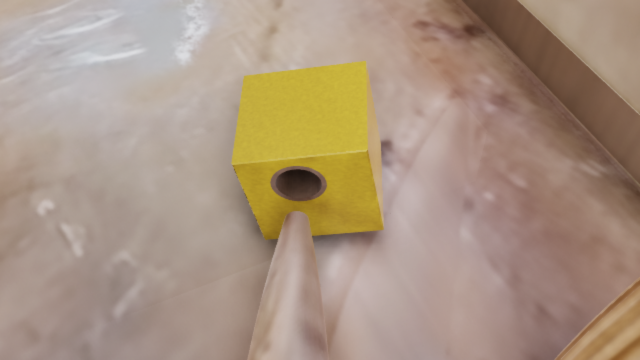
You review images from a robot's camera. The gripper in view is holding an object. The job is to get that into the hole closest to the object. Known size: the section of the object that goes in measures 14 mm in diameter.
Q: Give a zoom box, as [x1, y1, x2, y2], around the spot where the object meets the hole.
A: [180, 130, 410, 360]
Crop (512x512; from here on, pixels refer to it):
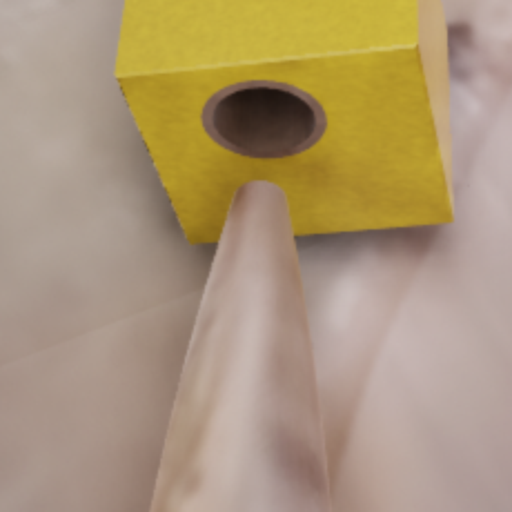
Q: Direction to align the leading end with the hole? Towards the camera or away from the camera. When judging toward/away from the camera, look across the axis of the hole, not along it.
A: Towards
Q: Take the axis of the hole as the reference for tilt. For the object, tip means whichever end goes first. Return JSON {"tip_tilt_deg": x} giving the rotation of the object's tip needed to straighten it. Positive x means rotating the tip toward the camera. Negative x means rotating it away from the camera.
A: {"tip_tilt_deg": 8.5}
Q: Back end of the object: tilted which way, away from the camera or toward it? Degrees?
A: Toward the camera, 8.5°
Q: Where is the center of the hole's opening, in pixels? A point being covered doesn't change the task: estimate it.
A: (264, 120)
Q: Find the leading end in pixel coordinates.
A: (260, 190)
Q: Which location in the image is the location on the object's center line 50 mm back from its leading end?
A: (244, 458)
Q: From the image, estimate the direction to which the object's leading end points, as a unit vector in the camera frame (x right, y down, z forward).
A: [0.02, -0.68, 0.74]
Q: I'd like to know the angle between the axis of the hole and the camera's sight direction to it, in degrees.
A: 51.6°
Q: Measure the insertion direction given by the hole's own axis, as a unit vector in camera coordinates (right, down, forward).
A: [0.03, -0.78, 0.63]
